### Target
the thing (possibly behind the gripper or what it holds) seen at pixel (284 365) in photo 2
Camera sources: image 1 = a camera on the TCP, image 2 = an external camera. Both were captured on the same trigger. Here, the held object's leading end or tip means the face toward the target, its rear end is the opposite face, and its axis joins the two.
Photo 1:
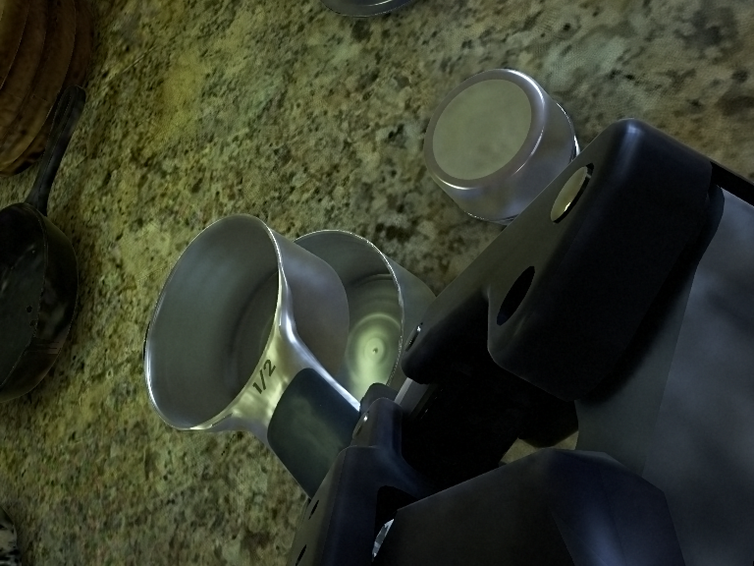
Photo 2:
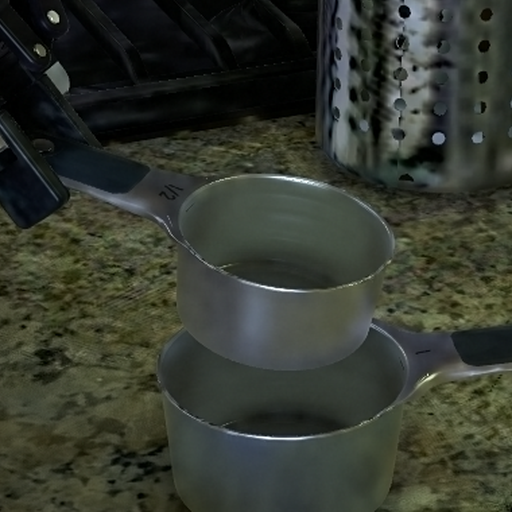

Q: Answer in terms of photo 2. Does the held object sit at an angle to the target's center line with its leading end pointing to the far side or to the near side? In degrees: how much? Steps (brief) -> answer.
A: If it were straight, the held object would be seen about 59° from end-on
It's seen about 56° from end-on
Its rear end leans 59 - 56 = 3° to the near side, so its leading end points to the far side
=> 3° to the far side
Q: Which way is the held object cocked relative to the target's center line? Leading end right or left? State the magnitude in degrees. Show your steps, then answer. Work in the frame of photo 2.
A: Leading end at x=272, y=315
30 mm back along its center line: x=284, y=240
If it were straight, that would be at x=273, y=237
The difference has a component of 10.8 px right
At about 3.02 px/mm, that's 10.8 / 3.02 = 3.6 mm
Its rear end leans asin(3.6 / 30) = 7° that way, so its leading end points left
=> 7° left
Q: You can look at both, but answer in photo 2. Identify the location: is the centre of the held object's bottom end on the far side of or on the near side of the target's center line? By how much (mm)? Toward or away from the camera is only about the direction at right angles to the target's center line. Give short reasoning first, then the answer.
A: Photo 2: leading end at x=272, y=315, target at x=284, y=365
Photo 1: leading end at x=286, y=341, target at x=310, y=333
Let g be the gap along the axis, d the offset away from photo 2's camera, and s the offset to the right in photo 2
s ≈ -4.1 mm
In photo 2 it looks 16.7 mm out along the axis: 0.85 g + 0.53 d = 16.7
In photo 1 it looks 4.9 mm across the axis (down is positive): 1.0 d + 0.06 s = 4.9
Solving: g = 16.4 mm, d = 5.1 mm
=> 5.1 mm to the far side
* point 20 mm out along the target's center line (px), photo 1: x=274, y=324
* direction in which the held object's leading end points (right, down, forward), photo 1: [0.64, 0.30, 0.70]
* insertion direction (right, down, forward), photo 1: [0.56, 0.24, 0.79]
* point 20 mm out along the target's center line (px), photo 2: x=285, y=314
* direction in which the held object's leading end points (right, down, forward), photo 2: [-0.15, 0.86, 0.49]
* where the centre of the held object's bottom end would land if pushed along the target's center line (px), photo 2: x=272, y=356
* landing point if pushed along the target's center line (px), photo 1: x=314, y=348
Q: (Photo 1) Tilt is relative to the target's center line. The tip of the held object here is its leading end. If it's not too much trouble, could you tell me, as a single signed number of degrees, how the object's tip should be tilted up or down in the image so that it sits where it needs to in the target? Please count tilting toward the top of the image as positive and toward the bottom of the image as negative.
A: +3°
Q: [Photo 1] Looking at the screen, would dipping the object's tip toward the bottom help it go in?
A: No
